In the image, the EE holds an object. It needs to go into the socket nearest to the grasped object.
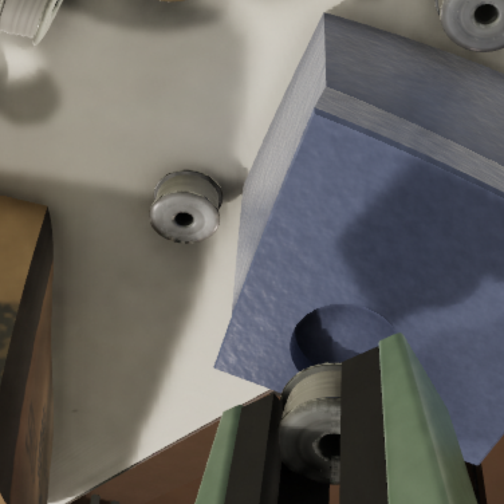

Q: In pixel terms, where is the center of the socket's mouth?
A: x=345, y=351
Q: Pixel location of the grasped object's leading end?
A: x=335, y=404
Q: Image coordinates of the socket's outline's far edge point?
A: x=339, y=394
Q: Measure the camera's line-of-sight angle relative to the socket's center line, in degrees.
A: 36.2 deg
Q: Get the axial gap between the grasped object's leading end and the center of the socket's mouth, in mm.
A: 20.4 mm
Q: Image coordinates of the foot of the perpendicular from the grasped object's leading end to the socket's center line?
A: x=336, y=411
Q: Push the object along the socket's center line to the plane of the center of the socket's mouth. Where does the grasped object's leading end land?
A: x=344, y=345
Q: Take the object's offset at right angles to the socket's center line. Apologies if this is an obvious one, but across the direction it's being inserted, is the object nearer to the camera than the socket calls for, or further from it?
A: nearer
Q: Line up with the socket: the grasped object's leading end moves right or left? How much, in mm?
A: right, 0.4 mm
